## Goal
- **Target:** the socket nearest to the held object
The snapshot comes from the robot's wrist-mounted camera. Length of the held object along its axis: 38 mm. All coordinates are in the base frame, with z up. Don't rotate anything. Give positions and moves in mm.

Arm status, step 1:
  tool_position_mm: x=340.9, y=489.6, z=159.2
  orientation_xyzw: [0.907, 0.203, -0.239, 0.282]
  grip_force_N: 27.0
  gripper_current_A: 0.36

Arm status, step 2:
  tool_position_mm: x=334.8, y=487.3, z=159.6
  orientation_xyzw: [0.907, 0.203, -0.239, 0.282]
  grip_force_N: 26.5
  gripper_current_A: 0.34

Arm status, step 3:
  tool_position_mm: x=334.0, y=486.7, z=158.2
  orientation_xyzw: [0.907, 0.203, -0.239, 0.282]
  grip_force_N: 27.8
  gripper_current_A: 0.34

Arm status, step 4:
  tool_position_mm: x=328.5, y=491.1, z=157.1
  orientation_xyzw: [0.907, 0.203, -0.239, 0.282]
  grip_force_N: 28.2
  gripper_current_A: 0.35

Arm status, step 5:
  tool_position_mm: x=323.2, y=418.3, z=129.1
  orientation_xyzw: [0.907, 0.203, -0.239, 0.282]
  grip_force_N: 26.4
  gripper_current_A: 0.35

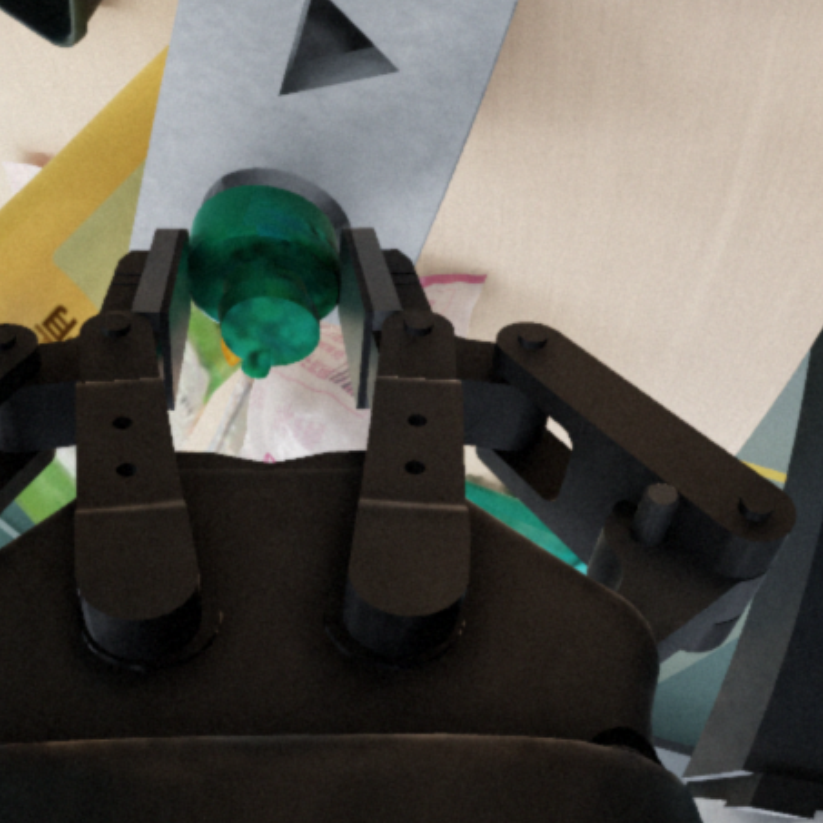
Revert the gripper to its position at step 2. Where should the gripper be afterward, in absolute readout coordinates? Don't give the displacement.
x=334.8, y=487.3, z=159.6
